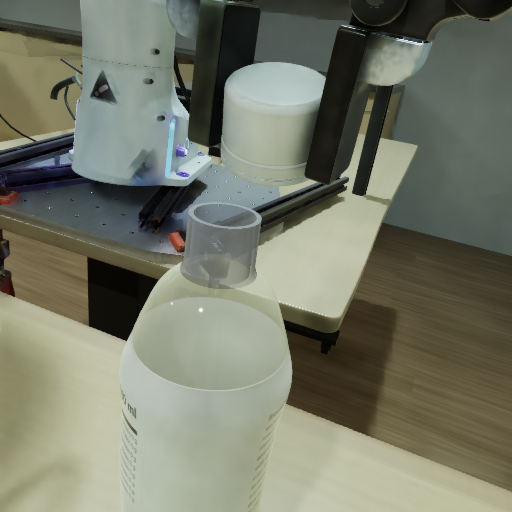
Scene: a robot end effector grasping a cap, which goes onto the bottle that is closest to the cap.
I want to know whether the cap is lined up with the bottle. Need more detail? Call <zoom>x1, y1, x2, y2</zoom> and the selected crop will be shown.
<zoom>140, 30, 420, 310</zoom>
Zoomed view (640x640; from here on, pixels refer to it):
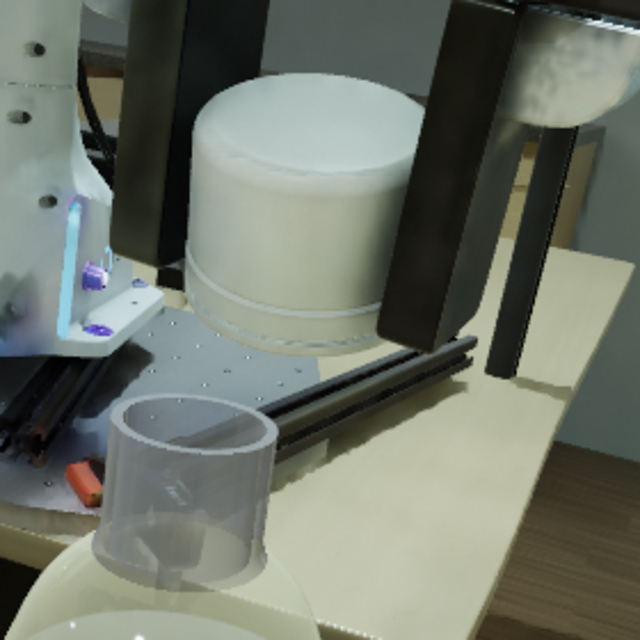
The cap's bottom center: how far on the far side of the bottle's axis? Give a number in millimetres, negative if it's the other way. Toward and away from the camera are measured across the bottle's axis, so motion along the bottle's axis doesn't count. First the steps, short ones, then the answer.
Bottom at (304, 290), bottle at (195, 421)
Gap along the axis ≈ 22.9 mm
Pushed straight on, it lands at (279, 448)
Its miss has a component of 15.9 px towards the camera
Scale that way ≈ 2.46 px/mm
Offset = 15.9 / 2.46 = 6.5 mm
Answer: -6.5
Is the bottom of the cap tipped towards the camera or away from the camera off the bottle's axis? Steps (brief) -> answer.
If it were straight, the cap would be seen about 77° from end-on
It's seen about 57° from end-on
Its upper end leans 77 - 57 = 20° towards the camera, so its bottom points away from the camera
Answer: away
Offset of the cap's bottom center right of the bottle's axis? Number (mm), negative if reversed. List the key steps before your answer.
Bottom at (304, 290), bottle at (195, 421)
Gap along the axis ≈ 22.9 mm
Pushed straight on, it lands at (279, 448)
Its miss has a component of 86.6 px right
Scale that way ≈ 6.9 px/mm
Offset = 86.6 / 6.9 = 12.6 mm
Answer: 12.6
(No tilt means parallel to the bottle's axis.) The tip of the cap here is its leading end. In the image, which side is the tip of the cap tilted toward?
Right
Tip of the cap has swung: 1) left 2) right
2
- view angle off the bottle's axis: 70°
